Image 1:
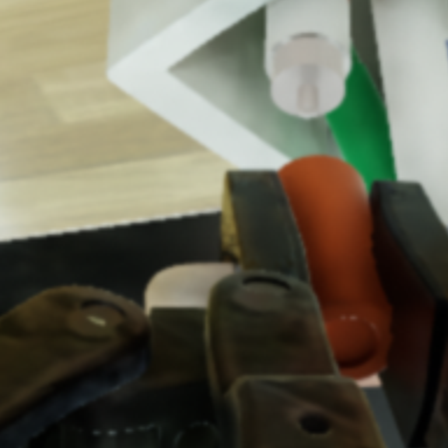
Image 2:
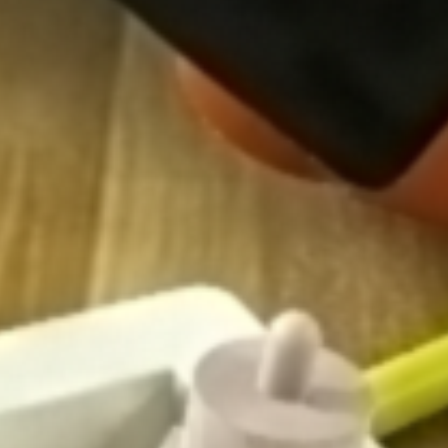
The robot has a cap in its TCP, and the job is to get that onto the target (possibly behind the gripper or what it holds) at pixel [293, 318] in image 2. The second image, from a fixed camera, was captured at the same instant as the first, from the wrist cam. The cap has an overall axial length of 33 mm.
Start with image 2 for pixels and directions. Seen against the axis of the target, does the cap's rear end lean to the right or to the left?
Right

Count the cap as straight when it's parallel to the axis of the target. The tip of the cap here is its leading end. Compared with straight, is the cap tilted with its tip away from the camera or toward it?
It's tilted with its tip away from the camera.
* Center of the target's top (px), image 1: (308, 114)
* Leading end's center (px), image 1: (314, 197)
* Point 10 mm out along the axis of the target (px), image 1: (310, 165)
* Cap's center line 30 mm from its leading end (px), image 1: (342, 328)
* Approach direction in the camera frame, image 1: [0.05, -0.81, 0.58]
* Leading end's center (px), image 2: (298, 101)
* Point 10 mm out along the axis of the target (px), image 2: (299, 182)
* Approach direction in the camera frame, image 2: [-0.09, 0.91, 0.41]
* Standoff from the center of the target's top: 15.8 mm
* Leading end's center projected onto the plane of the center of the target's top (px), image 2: (289, 319)
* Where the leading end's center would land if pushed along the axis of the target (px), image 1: (309, 115)

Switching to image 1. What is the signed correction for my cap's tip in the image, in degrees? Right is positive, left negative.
5°

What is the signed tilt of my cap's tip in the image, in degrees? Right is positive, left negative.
-5°
